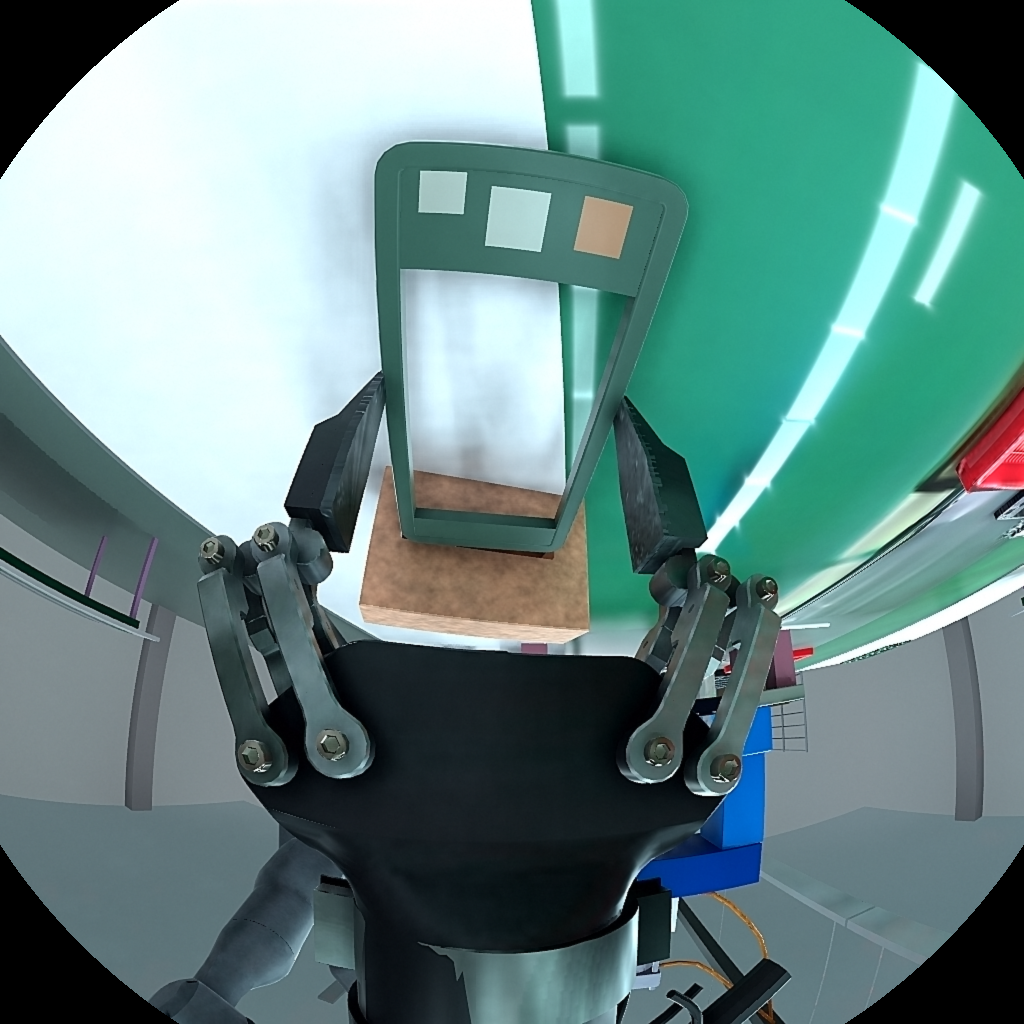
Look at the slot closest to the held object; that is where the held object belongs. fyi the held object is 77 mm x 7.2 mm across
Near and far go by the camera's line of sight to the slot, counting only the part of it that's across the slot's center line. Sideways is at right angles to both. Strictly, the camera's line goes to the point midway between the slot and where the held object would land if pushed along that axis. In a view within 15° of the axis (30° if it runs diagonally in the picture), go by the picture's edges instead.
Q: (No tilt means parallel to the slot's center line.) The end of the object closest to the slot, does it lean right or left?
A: It leans right.
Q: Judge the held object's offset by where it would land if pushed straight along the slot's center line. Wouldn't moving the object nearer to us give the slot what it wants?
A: No
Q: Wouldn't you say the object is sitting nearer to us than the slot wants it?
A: Yes
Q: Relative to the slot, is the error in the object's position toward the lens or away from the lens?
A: Toward the lens
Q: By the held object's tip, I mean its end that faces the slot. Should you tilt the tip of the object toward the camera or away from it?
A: away
